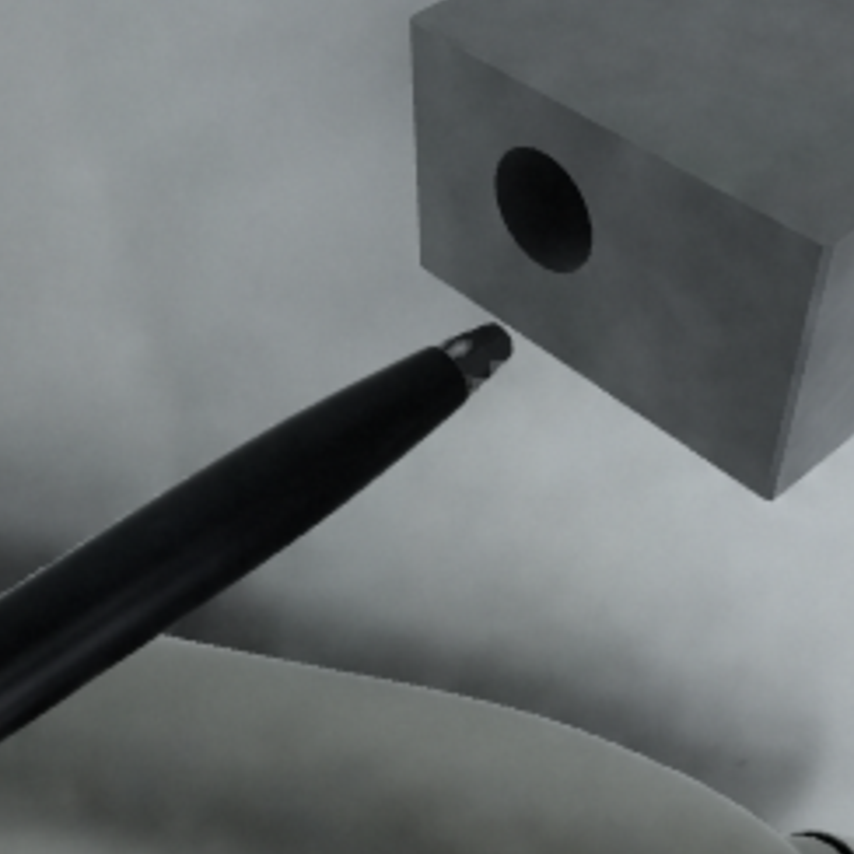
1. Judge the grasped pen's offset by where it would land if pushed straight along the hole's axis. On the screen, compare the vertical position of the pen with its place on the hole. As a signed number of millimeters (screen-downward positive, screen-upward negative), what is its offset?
+7.6 mm
